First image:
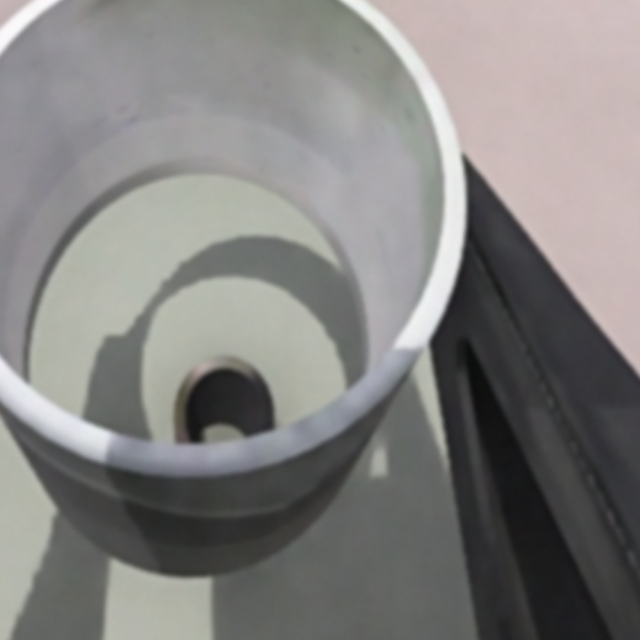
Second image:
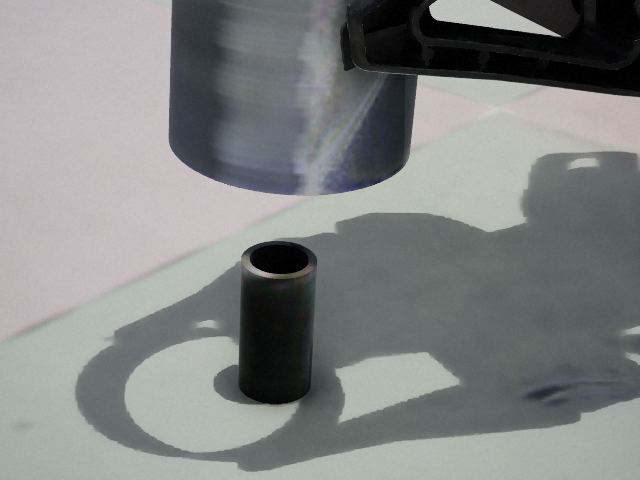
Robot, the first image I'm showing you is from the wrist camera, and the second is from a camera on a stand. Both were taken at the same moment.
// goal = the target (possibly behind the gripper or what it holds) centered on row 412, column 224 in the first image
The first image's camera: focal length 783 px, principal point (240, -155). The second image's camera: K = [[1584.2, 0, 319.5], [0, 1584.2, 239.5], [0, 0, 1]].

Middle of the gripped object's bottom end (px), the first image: (198, 335)
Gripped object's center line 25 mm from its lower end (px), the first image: (198, 270)
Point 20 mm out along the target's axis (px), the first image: (226, 374)
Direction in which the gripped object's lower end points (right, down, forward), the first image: [-0.04, 0.75, 0.66]
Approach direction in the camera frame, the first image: [-0.03, 0.77, 0.64]
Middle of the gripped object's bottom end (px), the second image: (289, 142)
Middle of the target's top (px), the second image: (279, 258)
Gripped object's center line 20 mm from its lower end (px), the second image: (294, 58)
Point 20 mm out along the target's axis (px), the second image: (282, 182)
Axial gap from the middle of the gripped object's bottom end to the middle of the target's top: 33 mm
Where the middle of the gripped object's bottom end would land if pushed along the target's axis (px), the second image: (284, 268)
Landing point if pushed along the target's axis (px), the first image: (198, 403)
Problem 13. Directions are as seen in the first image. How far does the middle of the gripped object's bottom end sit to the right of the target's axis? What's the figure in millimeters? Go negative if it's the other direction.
-5
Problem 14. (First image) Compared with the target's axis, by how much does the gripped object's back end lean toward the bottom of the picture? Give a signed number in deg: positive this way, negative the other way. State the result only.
1
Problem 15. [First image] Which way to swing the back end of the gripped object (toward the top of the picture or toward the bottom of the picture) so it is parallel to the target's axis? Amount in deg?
Up, 1°
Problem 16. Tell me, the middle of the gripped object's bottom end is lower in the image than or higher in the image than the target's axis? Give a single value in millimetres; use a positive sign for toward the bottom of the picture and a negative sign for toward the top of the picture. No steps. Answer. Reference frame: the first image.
-1
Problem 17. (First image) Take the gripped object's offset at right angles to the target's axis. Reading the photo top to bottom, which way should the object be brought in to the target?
Toward the bottom
